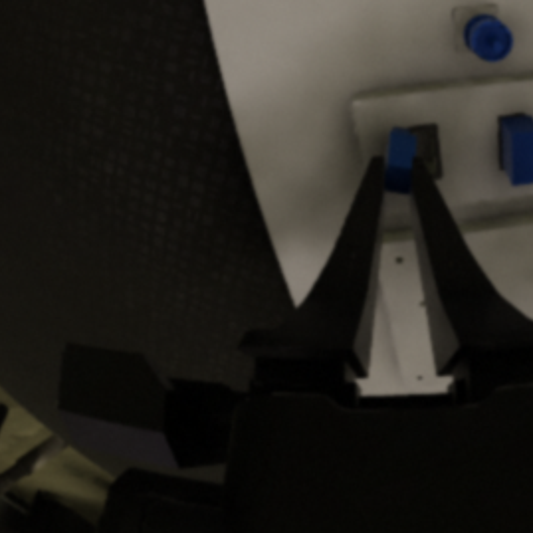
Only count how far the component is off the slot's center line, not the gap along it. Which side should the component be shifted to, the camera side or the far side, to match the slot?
The far side, 4 mm.

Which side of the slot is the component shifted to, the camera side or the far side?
The camera side, 4 mm.

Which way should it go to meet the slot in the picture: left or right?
Right

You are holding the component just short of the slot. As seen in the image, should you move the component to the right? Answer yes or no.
Yes

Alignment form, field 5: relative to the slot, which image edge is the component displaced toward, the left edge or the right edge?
Left edge

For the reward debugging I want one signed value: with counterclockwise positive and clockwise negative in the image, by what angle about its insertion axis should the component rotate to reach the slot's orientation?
19°

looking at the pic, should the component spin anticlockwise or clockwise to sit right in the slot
anticlockwise

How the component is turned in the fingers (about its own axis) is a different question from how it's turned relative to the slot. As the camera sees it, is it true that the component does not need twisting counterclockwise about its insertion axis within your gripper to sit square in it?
No

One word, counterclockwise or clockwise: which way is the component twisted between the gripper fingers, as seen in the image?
clockwise

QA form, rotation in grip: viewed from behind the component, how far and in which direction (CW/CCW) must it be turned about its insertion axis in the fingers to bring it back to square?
12° CCW
